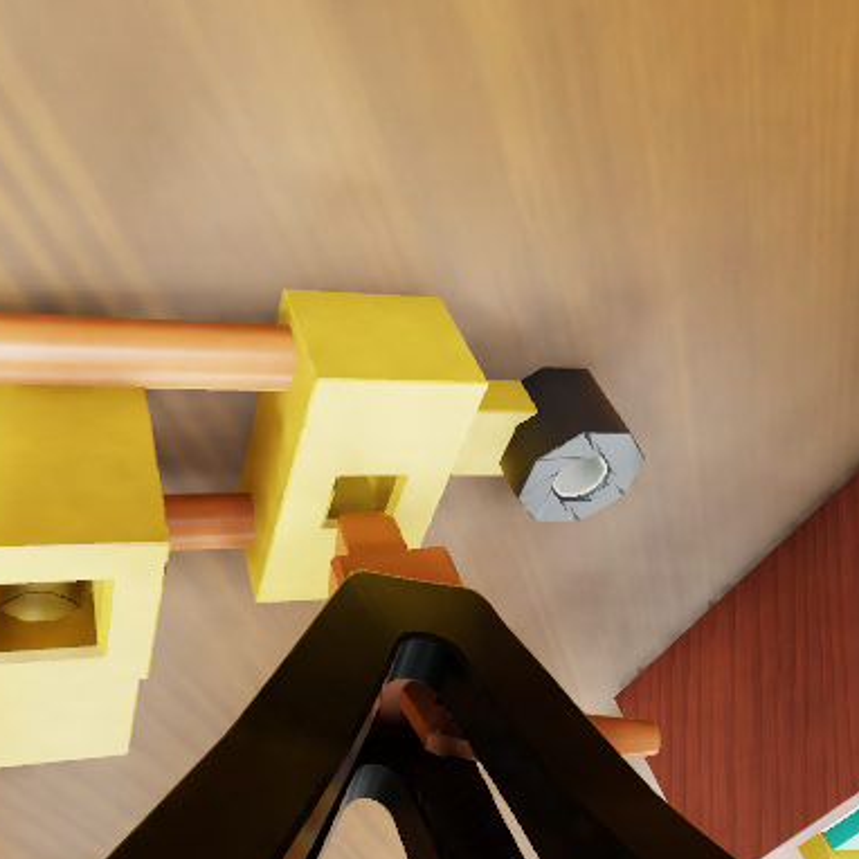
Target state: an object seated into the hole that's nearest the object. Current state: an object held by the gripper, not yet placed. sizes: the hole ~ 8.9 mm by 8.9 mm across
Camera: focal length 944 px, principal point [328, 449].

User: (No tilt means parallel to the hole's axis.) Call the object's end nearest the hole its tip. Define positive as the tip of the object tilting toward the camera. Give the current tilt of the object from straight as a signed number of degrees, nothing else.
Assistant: -9

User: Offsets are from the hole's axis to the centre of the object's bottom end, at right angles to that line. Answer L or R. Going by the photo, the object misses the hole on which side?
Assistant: L

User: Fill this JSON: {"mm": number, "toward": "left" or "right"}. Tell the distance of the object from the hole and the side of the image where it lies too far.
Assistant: {"mm": 2, "toward": "left"}

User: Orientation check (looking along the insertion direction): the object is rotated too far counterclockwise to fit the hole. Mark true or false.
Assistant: True

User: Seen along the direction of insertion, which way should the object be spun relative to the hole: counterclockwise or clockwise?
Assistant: It should be spun clockwise.
